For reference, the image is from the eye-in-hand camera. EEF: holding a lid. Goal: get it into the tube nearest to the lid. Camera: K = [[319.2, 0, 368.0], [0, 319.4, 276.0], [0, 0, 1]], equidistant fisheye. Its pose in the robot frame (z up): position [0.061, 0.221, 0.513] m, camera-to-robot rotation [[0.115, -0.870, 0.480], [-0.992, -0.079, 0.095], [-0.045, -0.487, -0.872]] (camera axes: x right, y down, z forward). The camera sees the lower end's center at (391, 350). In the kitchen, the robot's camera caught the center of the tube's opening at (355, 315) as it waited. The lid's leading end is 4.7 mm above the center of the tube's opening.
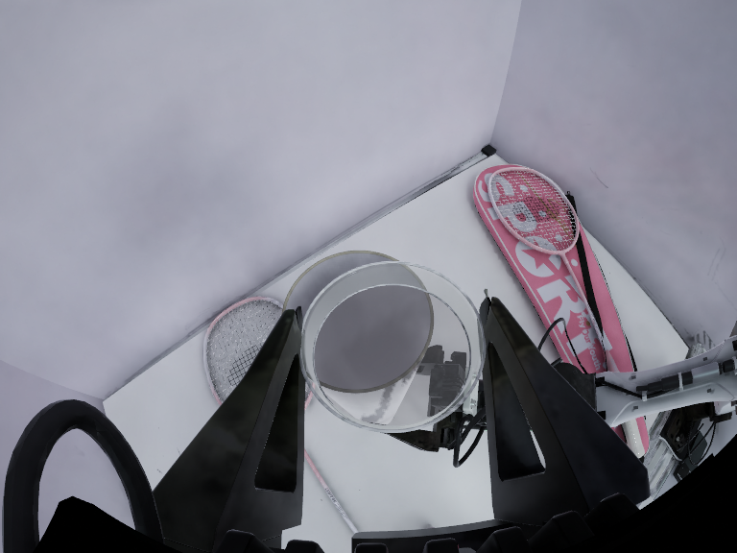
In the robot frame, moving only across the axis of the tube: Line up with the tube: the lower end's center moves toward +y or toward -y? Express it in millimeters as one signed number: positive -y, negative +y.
-16.2

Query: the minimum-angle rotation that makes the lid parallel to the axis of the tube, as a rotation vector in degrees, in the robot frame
[2, -6, 0]

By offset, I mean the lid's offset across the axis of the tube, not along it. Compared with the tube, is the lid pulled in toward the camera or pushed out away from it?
Pulled in

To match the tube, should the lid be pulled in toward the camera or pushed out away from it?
Pushed out

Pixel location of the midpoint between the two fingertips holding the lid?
(391, 315)

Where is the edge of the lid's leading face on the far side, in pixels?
(383, 284)

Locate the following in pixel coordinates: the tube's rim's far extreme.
(351, 252)

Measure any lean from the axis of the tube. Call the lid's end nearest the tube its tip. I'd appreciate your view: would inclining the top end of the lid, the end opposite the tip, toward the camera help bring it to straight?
Yes

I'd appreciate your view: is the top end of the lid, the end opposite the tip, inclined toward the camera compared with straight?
No

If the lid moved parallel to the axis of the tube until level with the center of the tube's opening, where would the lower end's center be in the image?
(391, 354)

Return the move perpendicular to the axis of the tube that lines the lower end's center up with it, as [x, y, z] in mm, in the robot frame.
[15.3, 16.2, 0.0]

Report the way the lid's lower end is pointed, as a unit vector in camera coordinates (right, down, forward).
[0.06, 0.58, 0.81]

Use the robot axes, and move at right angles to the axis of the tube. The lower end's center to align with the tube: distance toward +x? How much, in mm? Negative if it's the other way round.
+15.3

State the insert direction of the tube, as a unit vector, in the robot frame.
[0.00, 0.00, -1.00]

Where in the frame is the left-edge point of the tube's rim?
(283, 321)

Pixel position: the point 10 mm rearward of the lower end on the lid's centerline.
(392, 340)
